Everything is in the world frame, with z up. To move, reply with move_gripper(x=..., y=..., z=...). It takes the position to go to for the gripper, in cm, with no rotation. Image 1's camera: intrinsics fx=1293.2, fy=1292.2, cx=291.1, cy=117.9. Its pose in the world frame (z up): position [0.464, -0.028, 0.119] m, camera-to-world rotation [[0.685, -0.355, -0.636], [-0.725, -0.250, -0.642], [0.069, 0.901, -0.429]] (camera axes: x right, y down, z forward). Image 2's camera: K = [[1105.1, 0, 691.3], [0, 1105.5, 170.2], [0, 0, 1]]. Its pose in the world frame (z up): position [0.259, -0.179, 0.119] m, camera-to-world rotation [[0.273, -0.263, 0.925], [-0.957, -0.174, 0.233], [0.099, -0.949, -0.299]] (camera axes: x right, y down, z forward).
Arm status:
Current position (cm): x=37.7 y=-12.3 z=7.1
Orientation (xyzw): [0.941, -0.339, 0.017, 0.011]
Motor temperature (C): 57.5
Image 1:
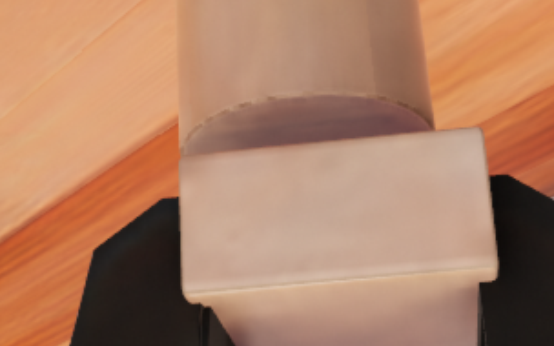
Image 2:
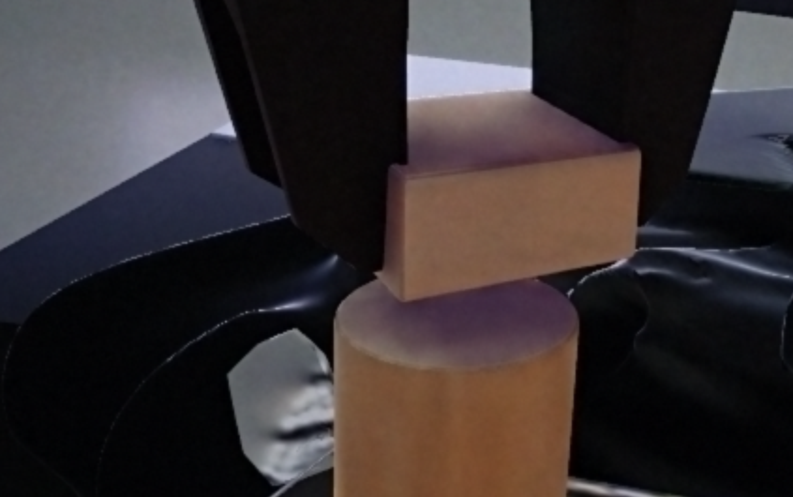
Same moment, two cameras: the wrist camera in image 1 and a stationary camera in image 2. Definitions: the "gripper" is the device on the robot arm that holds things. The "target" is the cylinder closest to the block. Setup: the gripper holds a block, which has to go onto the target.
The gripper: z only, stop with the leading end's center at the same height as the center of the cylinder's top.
move_gripper(x=37.7, y=-12.3, z=6.4)
